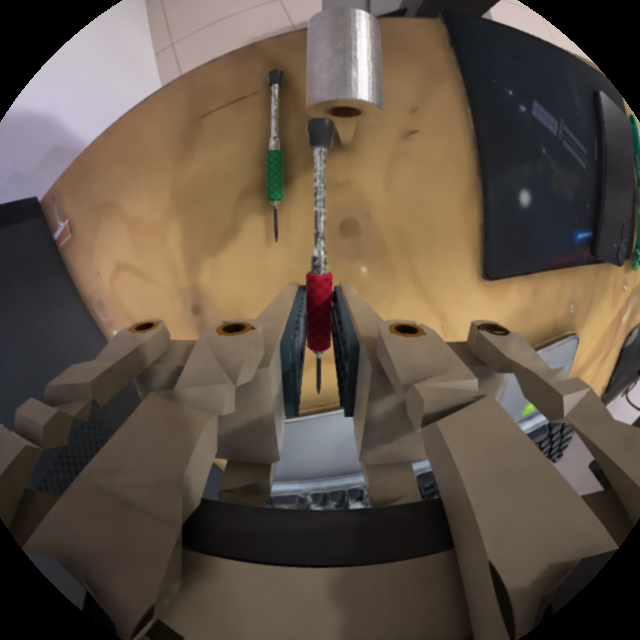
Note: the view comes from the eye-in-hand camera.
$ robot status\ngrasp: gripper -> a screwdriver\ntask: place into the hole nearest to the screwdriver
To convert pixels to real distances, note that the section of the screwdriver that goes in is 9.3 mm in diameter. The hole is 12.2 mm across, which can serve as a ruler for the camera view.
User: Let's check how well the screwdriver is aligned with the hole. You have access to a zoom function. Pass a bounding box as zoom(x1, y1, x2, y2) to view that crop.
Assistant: zoom(220, 70, 380, 230)
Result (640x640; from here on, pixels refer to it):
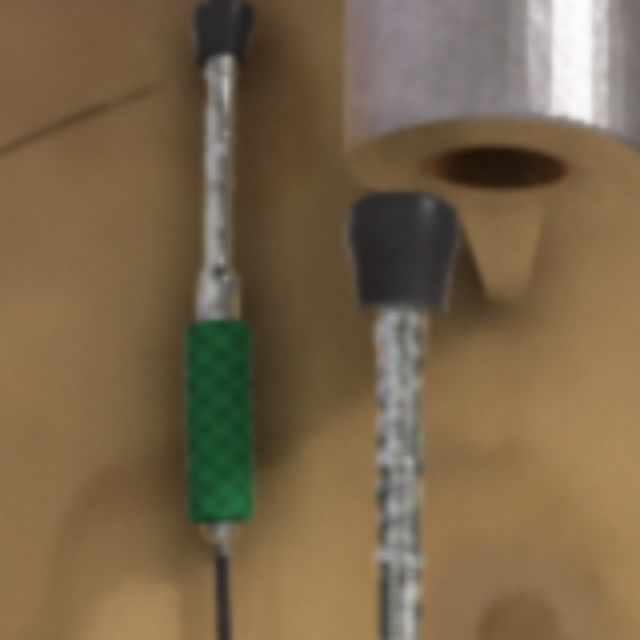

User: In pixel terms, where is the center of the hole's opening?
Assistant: [498, 169]

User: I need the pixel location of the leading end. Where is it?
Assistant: [402, 204]

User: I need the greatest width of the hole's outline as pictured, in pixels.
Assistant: 139 px

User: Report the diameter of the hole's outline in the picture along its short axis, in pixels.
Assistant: 41 px

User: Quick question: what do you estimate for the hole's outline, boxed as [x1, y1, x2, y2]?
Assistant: [428, 147, 568, 189]

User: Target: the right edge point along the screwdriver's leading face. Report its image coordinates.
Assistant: [458, 205]

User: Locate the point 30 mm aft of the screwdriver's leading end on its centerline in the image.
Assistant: [399, 537]

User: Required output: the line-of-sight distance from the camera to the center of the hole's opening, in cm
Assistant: 10.2 cm

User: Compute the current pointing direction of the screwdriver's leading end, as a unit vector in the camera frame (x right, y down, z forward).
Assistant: [0.01, -0.91, -0.41]

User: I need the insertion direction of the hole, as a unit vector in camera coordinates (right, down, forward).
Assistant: [0.01, -0.89, -0.45]

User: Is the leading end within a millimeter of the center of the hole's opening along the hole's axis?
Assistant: No

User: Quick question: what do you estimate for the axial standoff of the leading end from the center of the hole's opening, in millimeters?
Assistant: 6 mm

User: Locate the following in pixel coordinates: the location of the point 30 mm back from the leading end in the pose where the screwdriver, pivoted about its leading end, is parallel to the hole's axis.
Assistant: [399, 537]

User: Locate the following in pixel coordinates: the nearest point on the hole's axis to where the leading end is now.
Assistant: [498, 223]

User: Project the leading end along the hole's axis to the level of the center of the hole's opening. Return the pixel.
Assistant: [403, 148]

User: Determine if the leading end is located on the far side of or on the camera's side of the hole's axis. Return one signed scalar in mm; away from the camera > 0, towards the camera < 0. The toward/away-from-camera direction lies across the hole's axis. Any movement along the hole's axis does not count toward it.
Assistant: -6

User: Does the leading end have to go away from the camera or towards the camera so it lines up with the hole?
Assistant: Away

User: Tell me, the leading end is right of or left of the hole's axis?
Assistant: Left

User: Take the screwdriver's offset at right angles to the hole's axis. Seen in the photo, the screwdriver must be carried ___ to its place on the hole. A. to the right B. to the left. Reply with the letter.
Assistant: A

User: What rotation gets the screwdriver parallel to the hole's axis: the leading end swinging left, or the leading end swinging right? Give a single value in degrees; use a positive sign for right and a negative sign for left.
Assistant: 0

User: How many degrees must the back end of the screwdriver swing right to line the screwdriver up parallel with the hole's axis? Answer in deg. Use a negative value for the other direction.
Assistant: 0

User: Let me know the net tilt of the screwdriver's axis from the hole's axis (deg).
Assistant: 2°
